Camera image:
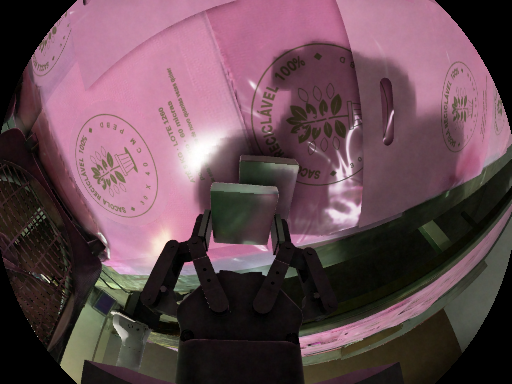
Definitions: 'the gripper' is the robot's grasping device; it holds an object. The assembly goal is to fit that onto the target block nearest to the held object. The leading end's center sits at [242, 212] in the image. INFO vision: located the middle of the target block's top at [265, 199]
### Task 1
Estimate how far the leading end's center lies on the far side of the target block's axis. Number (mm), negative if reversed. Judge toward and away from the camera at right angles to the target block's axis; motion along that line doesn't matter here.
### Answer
11.9

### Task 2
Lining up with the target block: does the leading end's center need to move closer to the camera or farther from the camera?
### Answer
closer

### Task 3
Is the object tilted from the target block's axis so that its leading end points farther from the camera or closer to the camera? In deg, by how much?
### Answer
4° closer

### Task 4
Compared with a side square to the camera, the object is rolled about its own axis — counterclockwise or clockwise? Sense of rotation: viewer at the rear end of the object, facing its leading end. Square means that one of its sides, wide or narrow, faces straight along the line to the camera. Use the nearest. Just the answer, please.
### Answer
clockwise
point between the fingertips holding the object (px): [242, 219]
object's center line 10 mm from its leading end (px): [242, 219]
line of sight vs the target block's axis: 34°
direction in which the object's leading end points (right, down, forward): [-0.03, -0.58, 0.81]
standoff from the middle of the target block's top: 5.7 mm
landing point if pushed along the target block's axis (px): [242, 209]
